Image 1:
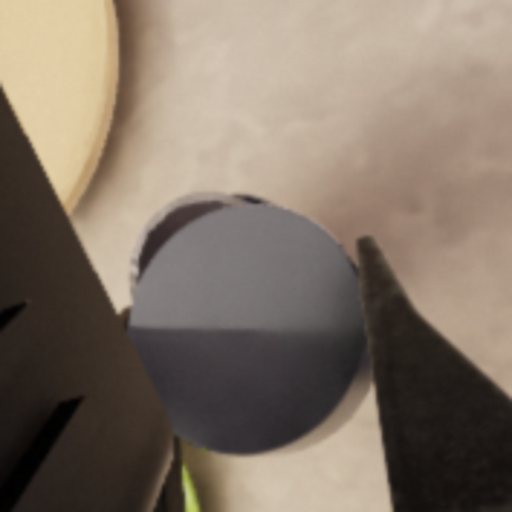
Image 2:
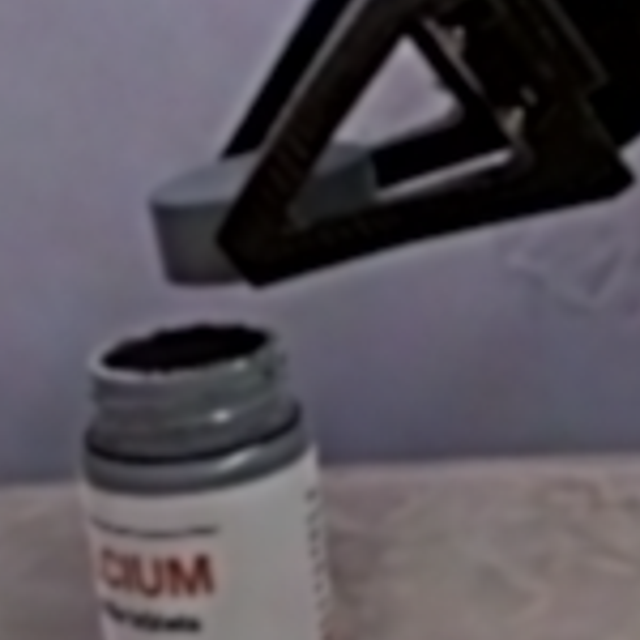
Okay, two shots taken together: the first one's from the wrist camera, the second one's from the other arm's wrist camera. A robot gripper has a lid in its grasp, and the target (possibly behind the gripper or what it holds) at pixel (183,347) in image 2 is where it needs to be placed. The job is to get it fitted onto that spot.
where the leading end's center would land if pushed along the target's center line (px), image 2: [278, 315]
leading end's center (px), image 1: [267, 341]
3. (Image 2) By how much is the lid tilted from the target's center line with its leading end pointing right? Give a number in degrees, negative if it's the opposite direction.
7
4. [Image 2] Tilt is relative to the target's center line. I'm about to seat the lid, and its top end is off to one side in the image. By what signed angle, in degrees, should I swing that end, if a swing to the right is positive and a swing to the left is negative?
7°
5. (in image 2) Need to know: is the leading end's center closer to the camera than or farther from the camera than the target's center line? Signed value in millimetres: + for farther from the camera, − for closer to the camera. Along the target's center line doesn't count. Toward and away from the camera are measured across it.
17
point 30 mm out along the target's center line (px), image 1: [149, 252]
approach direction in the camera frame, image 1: [0.27, 0.00, 0.96]
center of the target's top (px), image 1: [203, 274]
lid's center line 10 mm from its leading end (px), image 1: [252, 333]
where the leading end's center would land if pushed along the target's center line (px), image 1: [284, 344]
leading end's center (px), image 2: [273, 249]
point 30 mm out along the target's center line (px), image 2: [168, 206]
